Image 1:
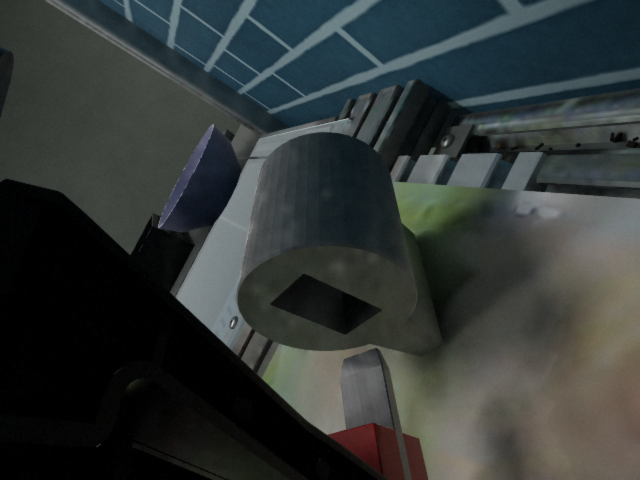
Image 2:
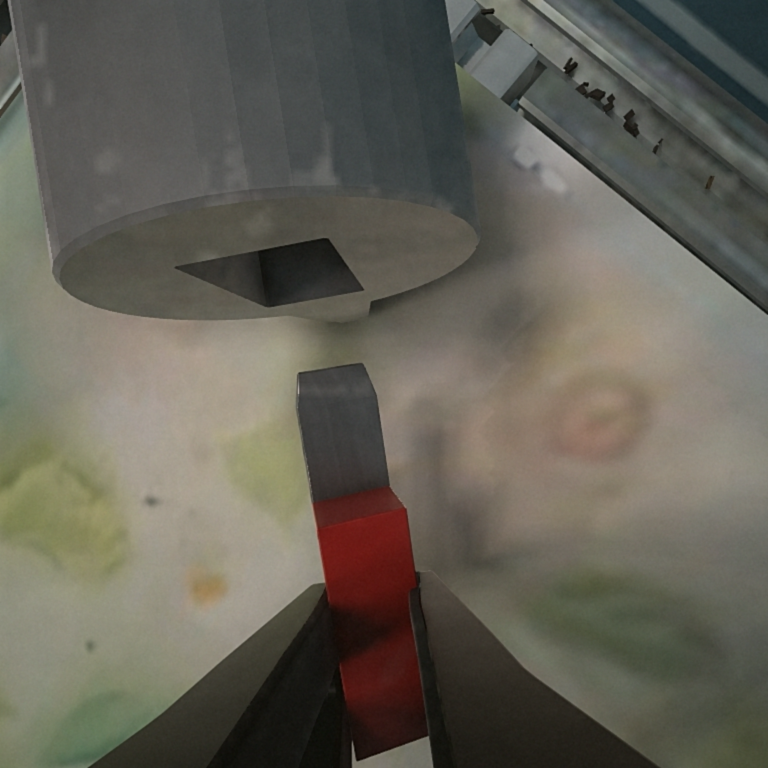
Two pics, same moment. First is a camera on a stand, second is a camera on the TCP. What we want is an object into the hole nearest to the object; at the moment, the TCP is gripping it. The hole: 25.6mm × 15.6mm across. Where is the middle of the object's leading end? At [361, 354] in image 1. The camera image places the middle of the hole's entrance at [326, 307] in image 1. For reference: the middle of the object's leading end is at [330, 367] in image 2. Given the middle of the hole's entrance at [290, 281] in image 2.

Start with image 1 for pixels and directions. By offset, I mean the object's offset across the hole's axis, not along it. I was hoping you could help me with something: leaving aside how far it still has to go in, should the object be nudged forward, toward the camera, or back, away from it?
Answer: forward

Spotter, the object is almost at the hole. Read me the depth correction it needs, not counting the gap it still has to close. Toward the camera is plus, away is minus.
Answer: +5.5 mm
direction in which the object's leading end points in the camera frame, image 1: [-0.08, -0.77, 0.64]

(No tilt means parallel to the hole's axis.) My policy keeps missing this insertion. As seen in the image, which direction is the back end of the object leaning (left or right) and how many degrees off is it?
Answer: Right, 4 degrees

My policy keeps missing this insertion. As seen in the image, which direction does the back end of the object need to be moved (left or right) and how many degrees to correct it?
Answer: Left, 4 degrees

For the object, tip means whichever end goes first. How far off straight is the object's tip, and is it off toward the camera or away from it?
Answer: 6°, toward the camera

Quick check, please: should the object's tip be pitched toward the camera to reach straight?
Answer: No
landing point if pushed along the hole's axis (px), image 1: [357, 317]

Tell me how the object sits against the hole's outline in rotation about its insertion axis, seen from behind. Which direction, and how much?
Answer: Clockwise, 18 degrees

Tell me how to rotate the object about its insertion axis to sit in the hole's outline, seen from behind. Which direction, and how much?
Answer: Counterclockwise, 18 degrees
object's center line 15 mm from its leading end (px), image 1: [371, 417]

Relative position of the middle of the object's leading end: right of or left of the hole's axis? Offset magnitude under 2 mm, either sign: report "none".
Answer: right
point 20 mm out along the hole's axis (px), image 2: [315, 438]
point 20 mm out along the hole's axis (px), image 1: [328, 380]
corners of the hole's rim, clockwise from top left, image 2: [171, 267], [327, 237], [365, 290], [267, 307]
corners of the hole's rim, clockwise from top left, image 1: [269, 304], [303, 273], [382, 309], [345, 334]

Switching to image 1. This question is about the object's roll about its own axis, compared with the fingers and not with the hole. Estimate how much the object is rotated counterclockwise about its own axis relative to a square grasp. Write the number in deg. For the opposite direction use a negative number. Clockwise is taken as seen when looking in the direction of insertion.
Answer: -13
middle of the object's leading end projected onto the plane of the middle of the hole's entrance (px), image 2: [318, 294]
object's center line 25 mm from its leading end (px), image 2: [355, 526]

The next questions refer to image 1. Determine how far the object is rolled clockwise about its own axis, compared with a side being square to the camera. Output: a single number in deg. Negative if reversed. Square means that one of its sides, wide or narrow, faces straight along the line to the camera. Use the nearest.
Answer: -27
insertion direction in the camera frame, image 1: [-0.01, -0.71, 0.70]

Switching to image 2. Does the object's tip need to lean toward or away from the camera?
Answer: It needs to lean away from the camera.

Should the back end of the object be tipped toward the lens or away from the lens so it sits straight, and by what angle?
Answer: Toward the lens, 7°
